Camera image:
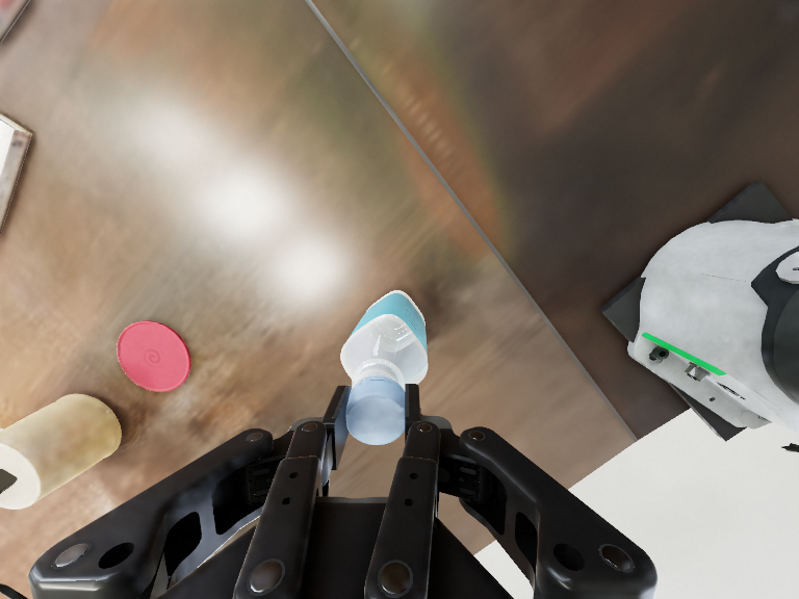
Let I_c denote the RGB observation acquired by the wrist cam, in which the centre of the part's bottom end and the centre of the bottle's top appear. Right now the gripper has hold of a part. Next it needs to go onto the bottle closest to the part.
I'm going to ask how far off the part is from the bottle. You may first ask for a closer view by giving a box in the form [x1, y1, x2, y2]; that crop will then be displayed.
[310, 320, 420, 430]
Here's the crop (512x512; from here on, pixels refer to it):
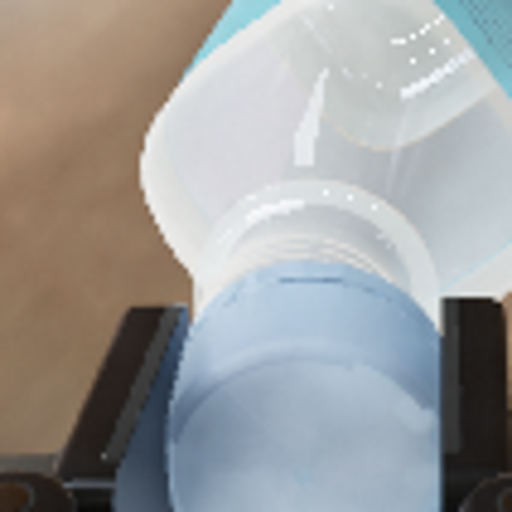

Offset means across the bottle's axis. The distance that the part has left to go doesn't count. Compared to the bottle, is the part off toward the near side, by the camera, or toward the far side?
Toward the near side, 3.6 mm.

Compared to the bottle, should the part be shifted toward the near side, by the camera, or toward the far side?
Toward the far side, 3.6 mm.

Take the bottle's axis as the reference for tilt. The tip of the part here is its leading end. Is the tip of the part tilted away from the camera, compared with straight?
No

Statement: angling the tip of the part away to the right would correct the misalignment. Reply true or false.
true

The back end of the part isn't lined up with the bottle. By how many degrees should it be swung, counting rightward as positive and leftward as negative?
-4.5°
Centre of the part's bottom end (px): (315, 377)
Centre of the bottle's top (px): (297, 364)
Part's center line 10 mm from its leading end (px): (309, 436)
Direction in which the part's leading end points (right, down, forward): [0.00, -0.31, 0.95]
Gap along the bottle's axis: 7.5 mm
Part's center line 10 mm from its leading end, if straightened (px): (303, 428)
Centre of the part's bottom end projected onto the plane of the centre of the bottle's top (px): (324, 343)
